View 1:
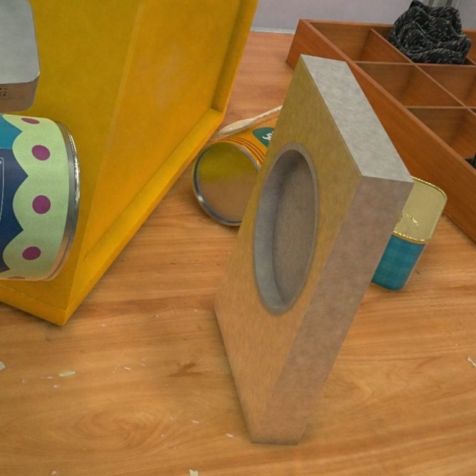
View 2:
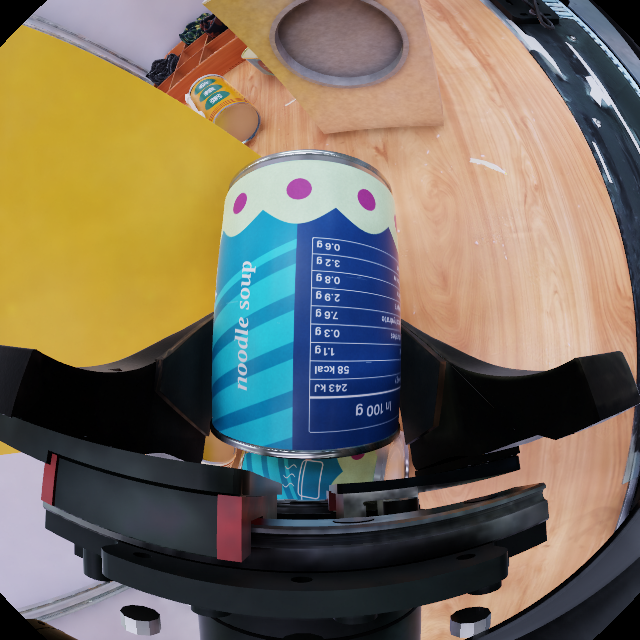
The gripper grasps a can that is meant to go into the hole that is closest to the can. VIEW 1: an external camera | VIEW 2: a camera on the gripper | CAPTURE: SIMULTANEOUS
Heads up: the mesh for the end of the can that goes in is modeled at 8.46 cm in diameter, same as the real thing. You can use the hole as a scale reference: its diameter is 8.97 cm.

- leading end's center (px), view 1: (52, 200)
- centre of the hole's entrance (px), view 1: (283, 228)
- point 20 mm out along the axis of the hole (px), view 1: (249, 224)
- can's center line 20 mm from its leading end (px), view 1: (15, 197)
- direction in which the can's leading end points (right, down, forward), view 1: [0.87, 0.06, 0.48]
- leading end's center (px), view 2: (310, 199)
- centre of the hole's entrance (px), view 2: (338, 45)
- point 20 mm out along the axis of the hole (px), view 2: (335, 61)
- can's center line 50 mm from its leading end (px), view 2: (307, 294)
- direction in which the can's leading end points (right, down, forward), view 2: [0.02, -0.99, 0.11]
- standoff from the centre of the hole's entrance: 131.0 mm
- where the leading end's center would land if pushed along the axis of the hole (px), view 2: (338, 44)
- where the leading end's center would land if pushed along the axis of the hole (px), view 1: (283, 227)
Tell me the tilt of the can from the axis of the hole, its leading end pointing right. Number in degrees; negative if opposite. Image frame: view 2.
-6
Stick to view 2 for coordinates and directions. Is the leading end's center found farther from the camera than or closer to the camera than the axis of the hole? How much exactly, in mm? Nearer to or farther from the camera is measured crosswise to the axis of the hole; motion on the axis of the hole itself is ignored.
closer, 0.7 mm
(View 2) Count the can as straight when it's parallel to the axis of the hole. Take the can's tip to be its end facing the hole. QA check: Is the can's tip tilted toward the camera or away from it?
The tip is tilted 8° away from the camera.
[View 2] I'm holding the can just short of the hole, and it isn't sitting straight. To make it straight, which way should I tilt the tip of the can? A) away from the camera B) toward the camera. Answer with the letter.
B
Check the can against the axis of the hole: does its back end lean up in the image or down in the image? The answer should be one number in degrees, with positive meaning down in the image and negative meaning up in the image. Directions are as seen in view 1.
2
